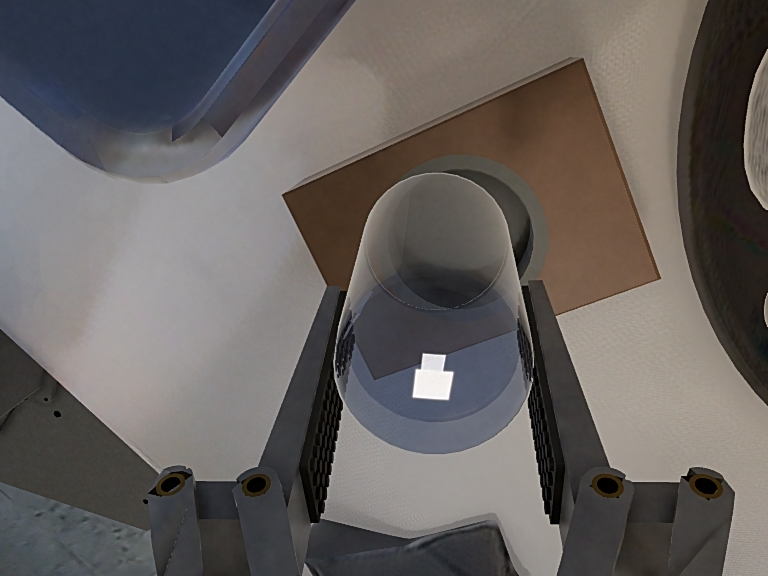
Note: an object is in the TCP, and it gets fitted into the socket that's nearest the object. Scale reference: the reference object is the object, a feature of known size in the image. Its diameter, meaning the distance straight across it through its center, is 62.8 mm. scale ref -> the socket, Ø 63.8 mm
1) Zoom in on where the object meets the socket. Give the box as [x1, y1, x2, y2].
[220, 130, 550, 460]
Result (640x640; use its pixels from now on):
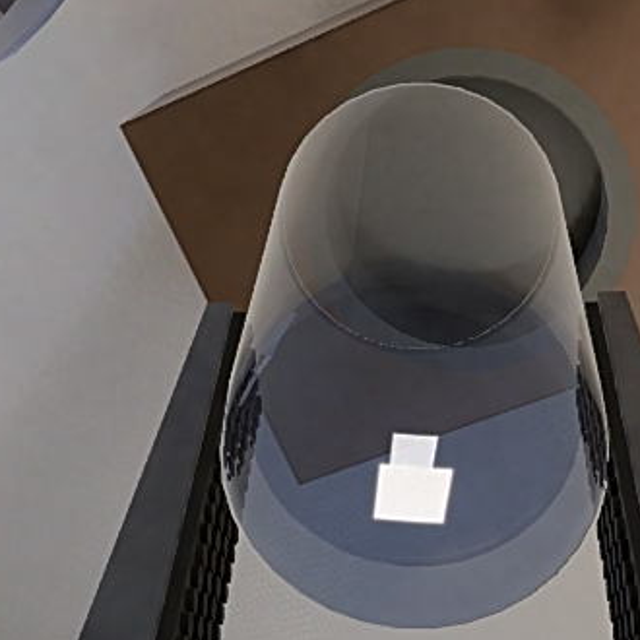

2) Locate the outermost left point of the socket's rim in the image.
[326, 192]

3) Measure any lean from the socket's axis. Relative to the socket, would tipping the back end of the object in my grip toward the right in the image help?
No

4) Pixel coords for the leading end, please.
[418, 222]

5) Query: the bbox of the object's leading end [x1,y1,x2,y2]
[279, 82, 559, 351]

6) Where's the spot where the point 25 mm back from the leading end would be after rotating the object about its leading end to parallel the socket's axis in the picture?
[410, 255]

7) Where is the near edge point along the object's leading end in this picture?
[442, 83]

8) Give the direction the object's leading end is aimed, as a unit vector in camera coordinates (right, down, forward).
[0.08, -0.34, 0.94]

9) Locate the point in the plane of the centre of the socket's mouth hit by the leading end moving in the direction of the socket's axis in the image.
[420, 213]

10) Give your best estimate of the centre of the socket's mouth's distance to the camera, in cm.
29.3 cm

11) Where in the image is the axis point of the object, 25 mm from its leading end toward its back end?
[417, 256]

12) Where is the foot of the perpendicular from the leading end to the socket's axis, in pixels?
[463, 225]

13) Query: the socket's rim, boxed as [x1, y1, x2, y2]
[325, 76, 608, 347]

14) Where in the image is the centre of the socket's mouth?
[464, 216]

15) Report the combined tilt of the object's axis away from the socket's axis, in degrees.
3
